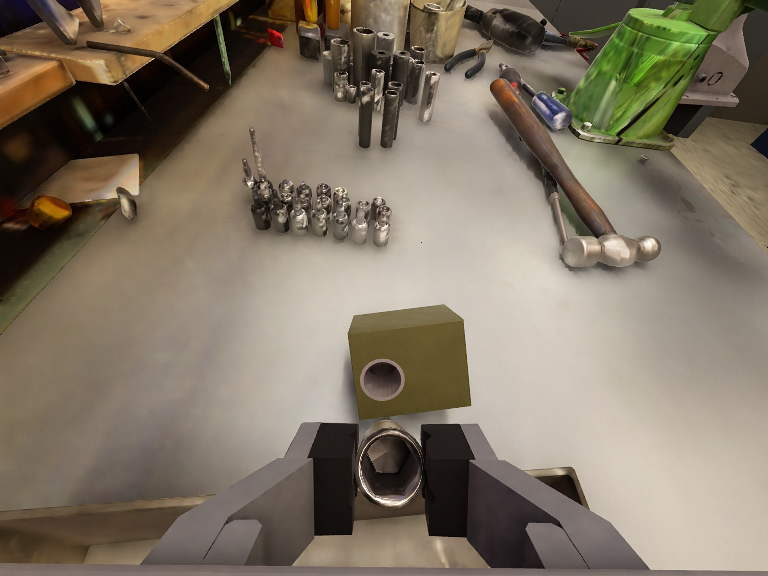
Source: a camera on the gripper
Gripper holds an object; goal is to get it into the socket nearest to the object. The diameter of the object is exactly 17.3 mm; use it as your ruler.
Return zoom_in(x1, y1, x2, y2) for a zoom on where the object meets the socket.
zoom_in(260, 286, 550, 576)
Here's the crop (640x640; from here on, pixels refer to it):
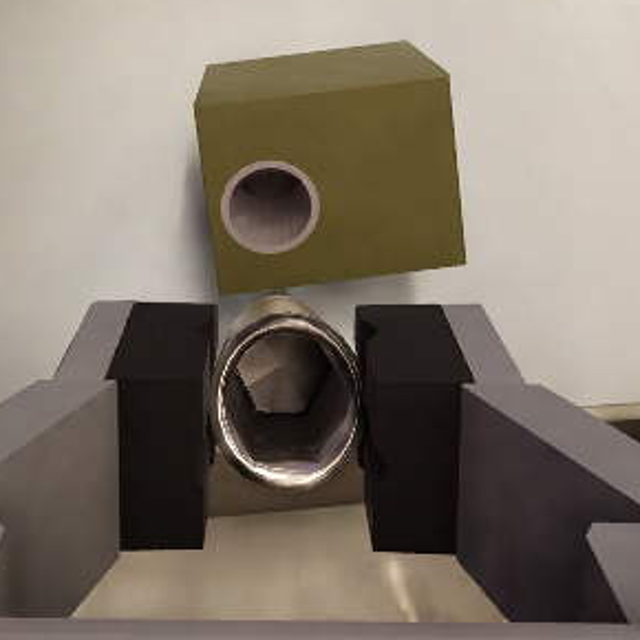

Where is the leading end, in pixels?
[277, 348]

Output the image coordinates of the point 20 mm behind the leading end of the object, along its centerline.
[280, 363]

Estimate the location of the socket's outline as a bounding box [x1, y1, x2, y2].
[228, 167, 311, 246]

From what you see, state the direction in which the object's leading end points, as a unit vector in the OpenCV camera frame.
[-0.02, 0.36, 0.93]

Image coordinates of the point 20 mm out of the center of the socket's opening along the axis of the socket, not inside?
[272, 247]

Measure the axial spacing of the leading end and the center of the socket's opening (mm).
41.4

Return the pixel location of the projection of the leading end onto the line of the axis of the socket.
[275, 305]

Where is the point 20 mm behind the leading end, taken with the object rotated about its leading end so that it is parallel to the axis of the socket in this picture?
[281, 432]

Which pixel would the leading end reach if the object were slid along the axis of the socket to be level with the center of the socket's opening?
[271, 239]

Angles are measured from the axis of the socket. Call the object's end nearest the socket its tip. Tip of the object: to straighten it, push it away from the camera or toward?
Toward

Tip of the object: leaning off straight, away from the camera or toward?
Away

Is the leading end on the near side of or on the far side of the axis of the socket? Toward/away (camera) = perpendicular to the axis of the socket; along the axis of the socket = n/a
far side

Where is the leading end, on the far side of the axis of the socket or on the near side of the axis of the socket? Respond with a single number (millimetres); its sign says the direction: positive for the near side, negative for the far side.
-7.9

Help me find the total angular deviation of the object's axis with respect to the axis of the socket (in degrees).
28
